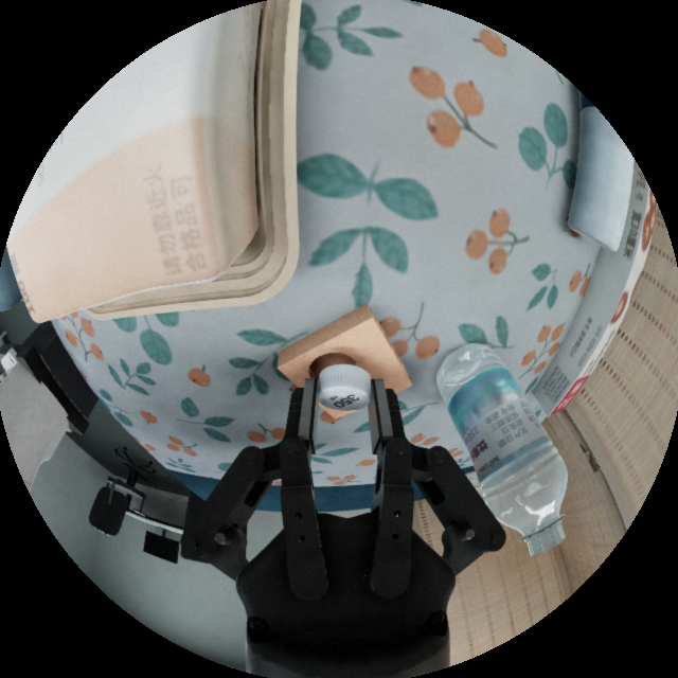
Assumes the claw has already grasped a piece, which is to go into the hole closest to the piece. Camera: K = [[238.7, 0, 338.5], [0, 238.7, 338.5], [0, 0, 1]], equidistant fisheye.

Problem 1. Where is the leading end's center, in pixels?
[344, 378]

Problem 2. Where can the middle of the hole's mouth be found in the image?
[333, 371]

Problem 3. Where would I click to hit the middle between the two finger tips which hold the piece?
[343, 397]

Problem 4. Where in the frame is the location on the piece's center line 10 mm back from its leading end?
[344, 393]

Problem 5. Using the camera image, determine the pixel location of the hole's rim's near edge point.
[330, 352]

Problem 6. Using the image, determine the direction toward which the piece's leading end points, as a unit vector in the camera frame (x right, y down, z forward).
[0.07, -0.75, 0.65]

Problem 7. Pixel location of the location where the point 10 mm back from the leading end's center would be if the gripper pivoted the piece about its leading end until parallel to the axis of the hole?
[346, 391]

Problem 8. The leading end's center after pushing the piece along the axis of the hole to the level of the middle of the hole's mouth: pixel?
[342, 360]

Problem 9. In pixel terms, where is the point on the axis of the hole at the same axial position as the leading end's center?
[335, 389]

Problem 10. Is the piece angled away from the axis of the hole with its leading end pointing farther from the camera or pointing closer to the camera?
Closer

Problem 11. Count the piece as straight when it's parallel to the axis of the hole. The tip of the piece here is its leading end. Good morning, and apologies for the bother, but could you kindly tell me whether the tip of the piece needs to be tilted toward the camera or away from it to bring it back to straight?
Away

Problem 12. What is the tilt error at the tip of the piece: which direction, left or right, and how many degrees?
Right, 9.5°

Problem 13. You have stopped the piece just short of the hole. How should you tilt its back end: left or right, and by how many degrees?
Right, 9.5°

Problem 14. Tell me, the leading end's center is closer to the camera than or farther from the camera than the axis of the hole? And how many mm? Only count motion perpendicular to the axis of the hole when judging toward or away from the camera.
Closer, 9.2 mm

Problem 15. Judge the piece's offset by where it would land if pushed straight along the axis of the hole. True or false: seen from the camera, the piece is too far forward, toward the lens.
True
